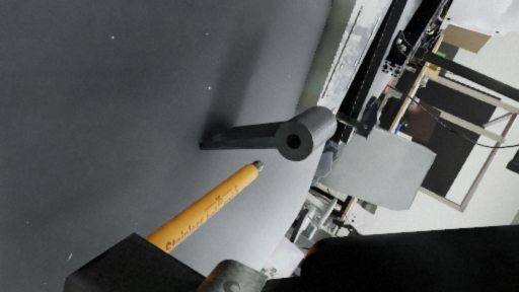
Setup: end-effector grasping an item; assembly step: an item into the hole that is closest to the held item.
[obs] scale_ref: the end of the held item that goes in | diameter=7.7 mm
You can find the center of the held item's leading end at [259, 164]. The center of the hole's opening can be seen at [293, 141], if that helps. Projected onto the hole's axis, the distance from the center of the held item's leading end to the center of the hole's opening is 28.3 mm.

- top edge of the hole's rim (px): [293, 134]
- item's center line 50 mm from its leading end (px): [211, 202]
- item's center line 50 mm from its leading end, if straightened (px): [199, 206]
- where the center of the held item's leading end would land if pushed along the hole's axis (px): [282, 148]
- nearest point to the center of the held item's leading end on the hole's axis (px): [271, 157]
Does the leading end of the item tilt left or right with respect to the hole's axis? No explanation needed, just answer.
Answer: left
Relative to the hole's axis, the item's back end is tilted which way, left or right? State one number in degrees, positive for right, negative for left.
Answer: 6
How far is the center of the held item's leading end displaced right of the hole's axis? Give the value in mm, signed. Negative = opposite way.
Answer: -6.7
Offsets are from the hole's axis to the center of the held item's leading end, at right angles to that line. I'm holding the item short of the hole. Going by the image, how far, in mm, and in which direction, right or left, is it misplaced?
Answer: 6.7 mm, left
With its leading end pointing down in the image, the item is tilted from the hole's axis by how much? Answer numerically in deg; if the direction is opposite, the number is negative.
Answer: 3
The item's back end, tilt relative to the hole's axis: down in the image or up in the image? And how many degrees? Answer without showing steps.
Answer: up, 3°
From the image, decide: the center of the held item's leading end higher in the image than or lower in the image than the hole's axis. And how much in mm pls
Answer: lower, 5.2 mm
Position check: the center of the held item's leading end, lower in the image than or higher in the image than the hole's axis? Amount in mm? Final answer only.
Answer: lower, 5.2 mm
